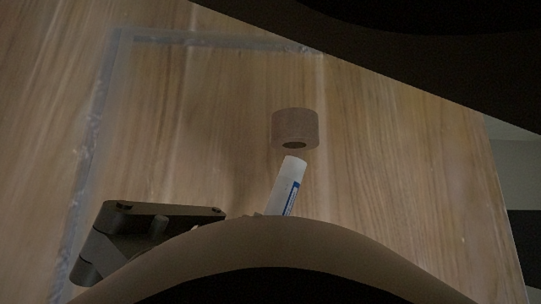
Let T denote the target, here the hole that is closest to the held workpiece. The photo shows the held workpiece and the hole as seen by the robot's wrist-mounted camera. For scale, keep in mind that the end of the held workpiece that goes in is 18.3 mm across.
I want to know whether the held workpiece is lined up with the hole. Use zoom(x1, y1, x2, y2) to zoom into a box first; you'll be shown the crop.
zoom(240, 120, 370, 250)
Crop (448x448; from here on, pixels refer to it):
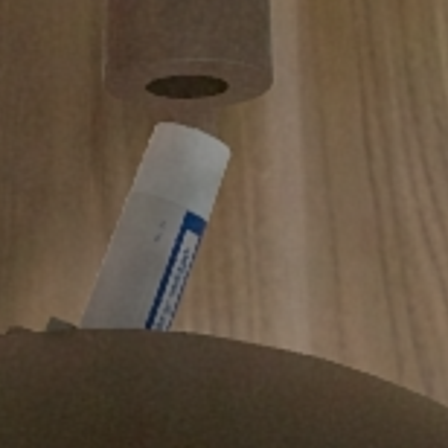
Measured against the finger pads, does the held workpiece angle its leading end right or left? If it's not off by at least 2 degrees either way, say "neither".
neither
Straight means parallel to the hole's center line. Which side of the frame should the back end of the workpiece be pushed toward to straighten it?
Right
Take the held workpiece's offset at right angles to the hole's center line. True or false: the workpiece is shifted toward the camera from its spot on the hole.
True
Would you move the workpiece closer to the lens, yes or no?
No
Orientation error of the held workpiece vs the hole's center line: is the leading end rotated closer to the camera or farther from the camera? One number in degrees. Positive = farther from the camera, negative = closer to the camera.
+3
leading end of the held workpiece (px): (193, 139)
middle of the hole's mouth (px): (187, 87)
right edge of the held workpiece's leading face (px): (231, 152)
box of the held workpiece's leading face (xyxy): [156, 122, 231, 155]
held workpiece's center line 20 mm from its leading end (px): (163, 221)
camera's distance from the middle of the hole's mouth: 18.6 cm
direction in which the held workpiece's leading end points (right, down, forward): [0.36, -0.90, 0.26]
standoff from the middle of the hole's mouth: 15.6 mm
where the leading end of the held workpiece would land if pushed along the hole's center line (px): (192, 74)
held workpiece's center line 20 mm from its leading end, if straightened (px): (194, 227)
